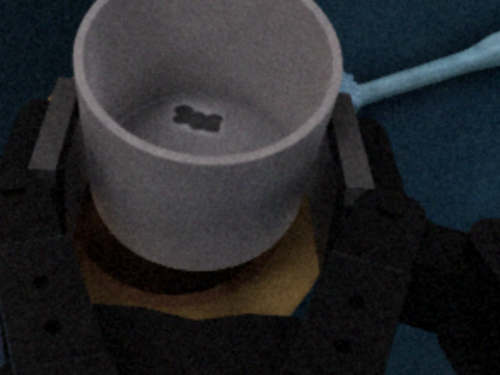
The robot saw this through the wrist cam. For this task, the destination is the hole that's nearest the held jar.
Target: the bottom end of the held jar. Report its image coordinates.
[195, 180]

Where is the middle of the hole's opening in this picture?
[171, 191]

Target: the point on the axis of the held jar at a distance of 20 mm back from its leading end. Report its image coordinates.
[200, 129]

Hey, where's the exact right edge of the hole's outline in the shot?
[276, 204]

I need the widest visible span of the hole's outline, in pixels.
211

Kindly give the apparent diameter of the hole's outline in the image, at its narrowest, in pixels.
197

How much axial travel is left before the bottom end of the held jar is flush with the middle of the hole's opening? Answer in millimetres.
8.1 mm

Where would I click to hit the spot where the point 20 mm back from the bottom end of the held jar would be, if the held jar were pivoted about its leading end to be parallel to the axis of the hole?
[201, 146]

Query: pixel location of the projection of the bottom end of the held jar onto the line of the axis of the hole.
[172, 179]

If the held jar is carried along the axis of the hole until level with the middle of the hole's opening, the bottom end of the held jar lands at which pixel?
[193, 192]

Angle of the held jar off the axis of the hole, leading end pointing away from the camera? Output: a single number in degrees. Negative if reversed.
-11

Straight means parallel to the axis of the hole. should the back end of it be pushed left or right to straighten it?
right

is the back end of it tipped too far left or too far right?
left
